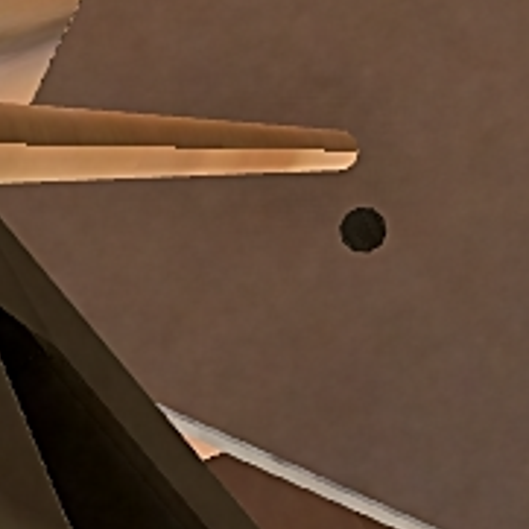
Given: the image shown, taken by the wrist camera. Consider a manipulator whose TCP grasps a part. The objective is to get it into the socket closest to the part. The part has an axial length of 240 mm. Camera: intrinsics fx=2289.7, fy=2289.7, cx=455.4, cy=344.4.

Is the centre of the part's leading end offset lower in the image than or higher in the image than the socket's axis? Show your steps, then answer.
Leading end at (338, 149), socket at (363, 230)
Gap along the axis ≈ 24.9 mm
Pushed straight in, it lands at (368, 204)
Its miss has a component of 25.5 px up in the image
Scale that way ≈ 8.96 px/mm
Offset = 25.5 / 8.96 = 2.8 mm
Answer: Higher

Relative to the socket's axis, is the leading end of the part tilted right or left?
Right

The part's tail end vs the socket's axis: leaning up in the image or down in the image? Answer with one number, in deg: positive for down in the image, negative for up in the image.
13

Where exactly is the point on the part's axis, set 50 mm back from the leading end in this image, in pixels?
(189, 146)

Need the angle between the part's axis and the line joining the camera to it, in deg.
13°

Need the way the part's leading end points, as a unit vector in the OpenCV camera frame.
[0.18, -0.08, 0.98]

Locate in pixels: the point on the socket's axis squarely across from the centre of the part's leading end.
(333, 178)
